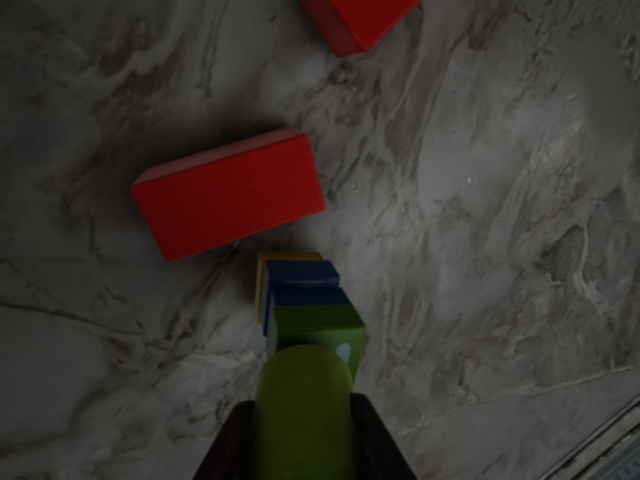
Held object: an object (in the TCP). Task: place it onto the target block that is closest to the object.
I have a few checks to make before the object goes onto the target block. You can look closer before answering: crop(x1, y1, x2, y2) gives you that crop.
crop(180, 230, 430, 480)
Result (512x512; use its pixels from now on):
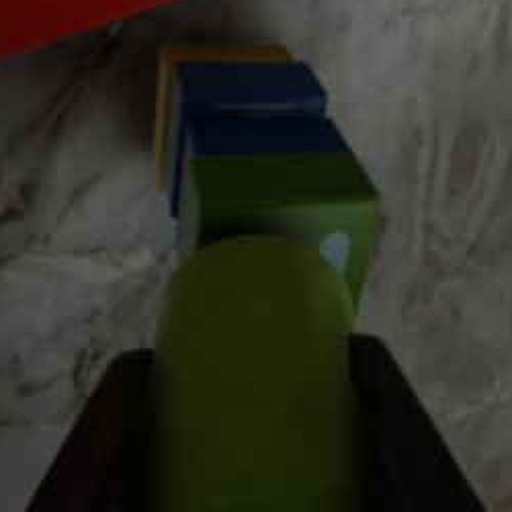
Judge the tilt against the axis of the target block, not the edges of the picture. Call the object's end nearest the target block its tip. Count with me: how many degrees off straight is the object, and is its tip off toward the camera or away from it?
3 degrees, away from the camera.
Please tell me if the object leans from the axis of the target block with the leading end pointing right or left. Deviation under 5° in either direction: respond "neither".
Right
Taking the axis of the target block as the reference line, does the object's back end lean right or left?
Left
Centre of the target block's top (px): [284, 278]
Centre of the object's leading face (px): [255, 309]
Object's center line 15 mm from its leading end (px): [256, 394]
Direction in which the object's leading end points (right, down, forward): [-0.05, -0.37, 0.93]
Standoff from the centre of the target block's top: 0.0052 m
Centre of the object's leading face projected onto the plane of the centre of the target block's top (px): [247, 284]
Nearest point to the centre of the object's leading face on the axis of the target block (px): [293, 301]
